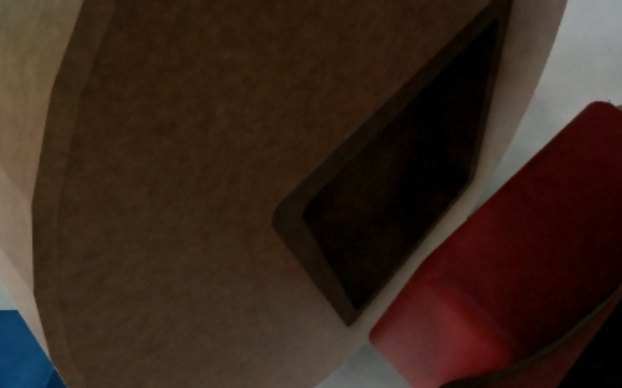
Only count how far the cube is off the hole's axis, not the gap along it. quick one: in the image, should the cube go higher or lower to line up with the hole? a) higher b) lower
a

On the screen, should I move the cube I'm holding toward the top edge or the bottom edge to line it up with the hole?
top

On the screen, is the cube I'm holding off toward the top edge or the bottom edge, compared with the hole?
bottom

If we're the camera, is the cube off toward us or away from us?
toward us

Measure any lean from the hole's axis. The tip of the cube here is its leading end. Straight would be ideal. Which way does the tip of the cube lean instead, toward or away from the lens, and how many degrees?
Toward the lens, 8°

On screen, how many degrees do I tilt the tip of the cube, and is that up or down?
11°, down

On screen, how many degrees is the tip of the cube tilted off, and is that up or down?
11°, up
